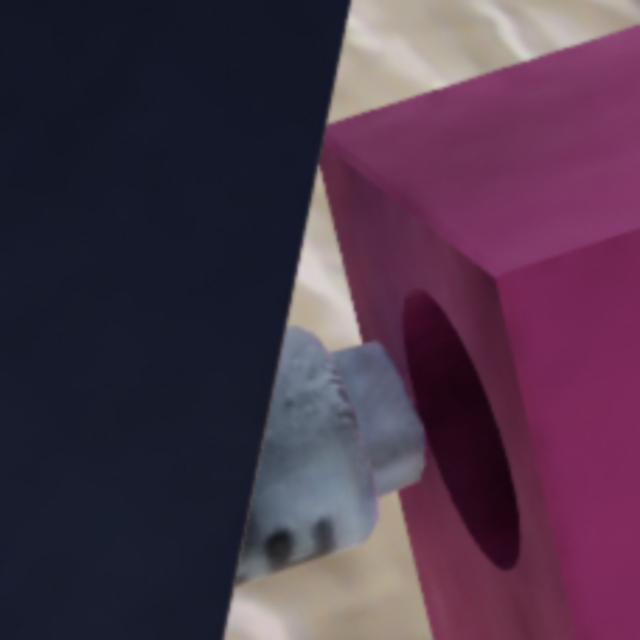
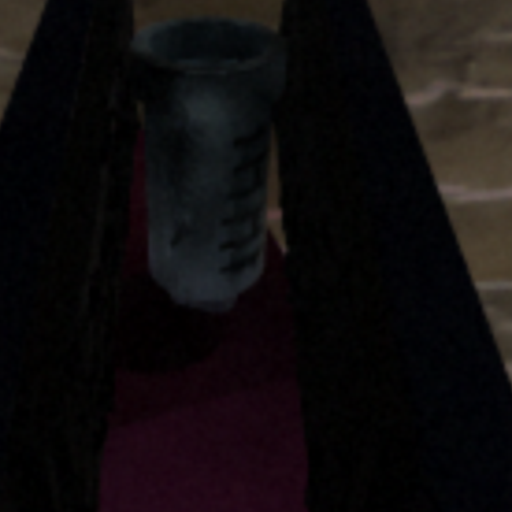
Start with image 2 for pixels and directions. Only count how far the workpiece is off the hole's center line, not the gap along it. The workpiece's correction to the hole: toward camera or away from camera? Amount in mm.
Toward camera, 1.7 mm.
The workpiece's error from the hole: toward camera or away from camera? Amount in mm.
Away from camera, 1.7 mm.
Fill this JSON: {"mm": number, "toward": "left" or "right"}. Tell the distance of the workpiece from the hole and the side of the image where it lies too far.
{"mm": 5.8, "toward": "right"}
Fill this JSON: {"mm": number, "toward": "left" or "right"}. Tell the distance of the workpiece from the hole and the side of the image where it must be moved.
{"mm": 5.8, "toward": "left"}
